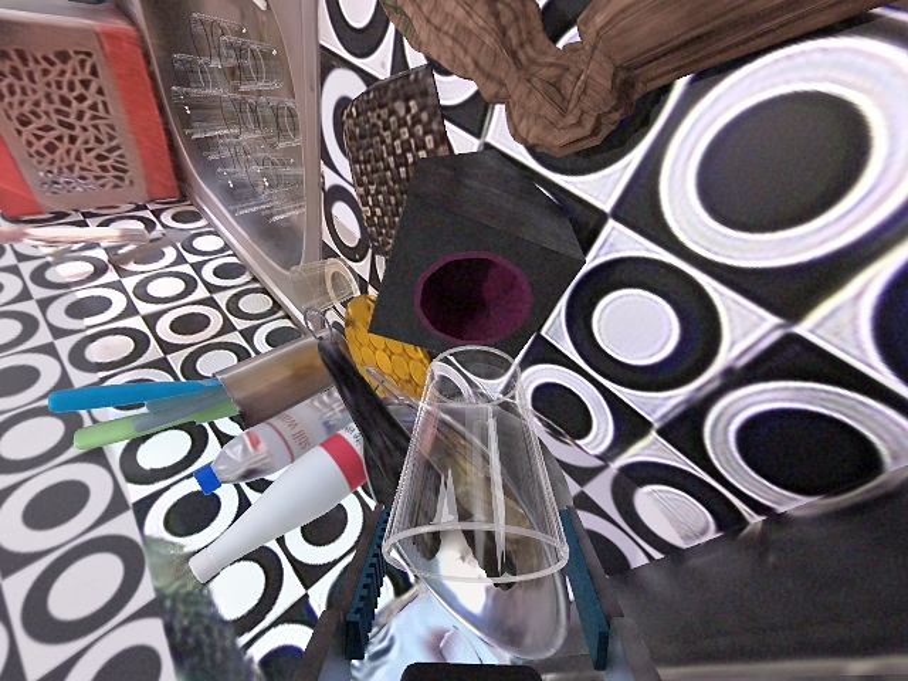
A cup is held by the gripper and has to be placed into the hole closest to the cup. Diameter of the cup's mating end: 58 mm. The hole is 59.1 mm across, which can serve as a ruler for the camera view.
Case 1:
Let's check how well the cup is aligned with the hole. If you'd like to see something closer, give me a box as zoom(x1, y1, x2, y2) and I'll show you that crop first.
zoom(230, 130, 730, 630)
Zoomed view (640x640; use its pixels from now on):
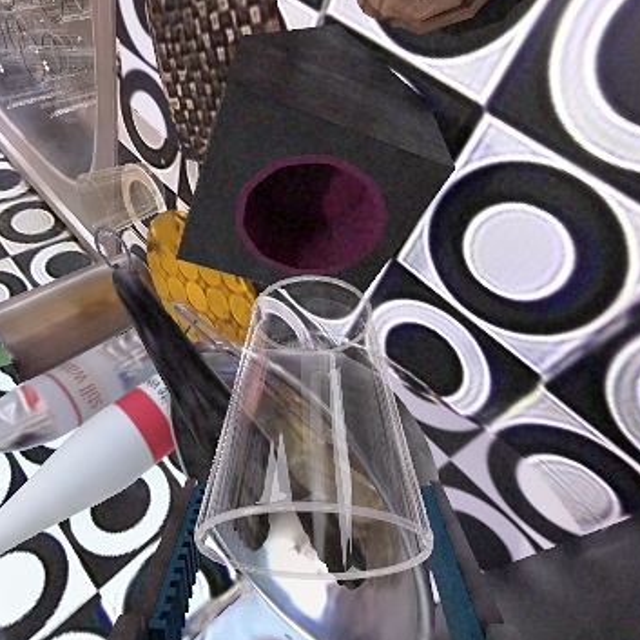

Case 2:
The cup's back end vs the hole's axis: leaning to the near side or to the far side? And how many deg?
0°

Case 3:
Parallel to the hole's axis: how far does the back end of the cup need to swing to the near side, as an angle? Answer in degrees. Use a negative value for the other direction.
0

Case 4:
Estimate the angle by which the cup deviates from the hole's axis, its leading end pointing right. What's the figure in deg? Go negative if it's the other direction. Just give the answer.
0

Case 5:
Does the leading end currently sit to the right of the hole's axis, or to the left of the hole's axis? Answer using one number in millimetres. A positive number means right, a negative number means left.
1

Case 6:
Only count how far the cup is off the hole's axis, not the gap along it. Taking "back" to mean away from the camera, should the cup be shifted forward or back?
forward

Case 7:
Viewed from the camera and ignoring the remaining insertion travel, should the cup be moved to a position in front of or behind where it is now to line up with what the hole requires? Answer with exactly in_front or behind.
in_front

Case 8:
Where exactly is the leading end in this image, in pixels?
[311, 316]

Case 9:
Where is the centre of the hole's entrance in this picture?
[309, 221]

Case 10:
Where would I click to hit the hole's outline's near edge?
[310, 161]

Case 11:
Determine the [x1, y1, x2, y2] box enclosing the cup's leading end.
[251, 274, 372, 352]

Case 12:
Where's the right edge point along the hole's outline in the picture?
[378, 221]

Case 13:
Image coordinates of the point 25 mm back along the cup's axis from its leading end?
[311, 366]

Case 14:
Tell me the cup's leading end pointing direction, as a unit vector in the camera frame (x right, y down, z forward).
[0.04, -0.70, 0.71]

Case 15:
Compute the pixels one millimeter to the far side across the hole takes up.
1.8

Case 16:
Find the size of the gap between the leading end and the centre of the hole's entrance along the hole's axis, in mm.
32

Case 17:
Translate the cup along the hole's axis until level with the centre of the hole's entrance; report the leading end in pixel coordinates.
[311, 265]

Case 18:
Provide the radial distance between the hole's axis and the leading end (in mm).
27
